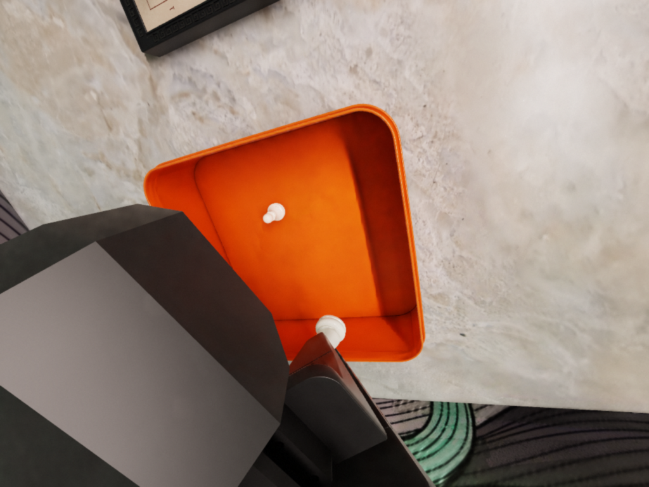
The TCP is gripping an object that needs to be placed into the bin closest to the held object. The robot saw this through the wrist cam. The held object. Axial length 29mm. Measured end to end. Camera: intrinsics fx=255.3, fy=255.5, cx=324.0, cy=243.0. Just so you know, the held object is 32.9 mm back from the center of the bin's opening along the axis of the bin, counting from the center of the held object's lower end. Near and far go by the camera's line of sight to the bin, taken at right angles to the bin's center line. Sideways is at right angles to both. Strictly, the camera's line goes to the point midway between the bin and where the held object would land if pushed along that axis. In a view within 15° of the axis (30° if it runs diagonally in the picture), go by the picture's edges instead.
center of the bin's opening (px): (283, 271)
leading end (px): (332, 325)
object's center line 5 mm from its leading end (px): (329, 331)
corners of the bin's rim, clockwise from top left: (134, 175), (389, 99), (424, 362), (229, 359)
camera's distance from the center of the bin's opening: 19.0 cm
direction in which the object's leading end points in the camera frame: [0.30, -0.47, 0.83]
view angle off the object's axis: 49°
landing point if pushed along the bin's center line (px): (341, 293)
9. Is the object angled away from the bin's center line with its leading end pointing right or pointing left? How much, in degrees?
2° right
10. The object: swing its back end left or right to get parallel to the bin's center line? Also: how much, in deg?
2° right
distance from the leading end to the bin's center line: 0.0452 m
